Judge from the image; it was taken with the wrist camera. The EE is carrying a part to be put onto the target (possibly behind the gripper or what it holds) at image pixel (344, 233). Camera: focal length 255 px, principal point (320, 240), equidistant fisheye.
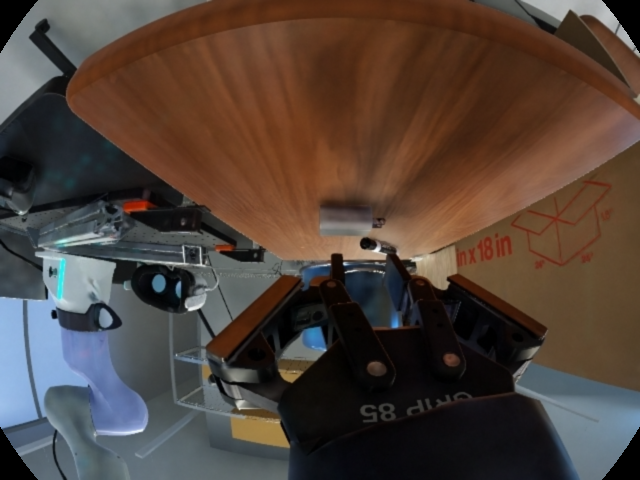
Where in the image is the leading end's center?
(352, 270)
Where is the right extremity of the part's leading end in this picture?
(404, 268)
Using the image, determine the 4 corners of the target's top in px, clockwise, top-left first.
(319, 229), (372, 229), (366, 236), (318, 236)
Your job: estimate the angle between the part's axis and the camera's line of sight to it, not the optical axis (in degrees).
80
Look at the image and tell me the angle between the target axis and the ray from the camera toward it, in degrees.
77
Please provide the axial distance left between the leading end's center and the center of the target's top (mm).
35
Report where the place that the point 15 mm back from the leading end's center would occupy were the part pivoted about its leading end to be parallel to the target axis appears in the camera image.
(352, 286)
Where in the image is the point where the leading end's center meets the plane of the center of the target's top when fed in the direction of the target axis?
(351, 233)
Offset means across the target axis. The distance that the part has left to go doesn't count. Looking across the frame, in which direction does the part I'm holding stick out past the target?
To the right.
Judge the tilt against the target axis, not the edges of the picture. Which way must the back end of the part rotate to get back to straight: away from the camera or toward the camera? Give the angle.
Away from the camera, 5°
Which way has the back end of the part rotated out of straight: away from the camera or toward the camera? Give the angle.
Toward the camera, 5°
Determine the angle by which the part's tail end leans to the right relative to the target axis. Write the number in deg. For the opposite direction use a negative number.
+1
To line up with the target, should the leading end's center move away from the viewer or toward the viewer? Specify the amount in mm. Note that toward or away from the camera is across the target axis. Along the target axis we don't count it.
Hard to tell from this view: probably between 10 mm toward and 8 mm away. A closer look or another angle would help.
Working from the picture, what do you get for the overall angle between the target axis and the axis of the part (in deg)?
5
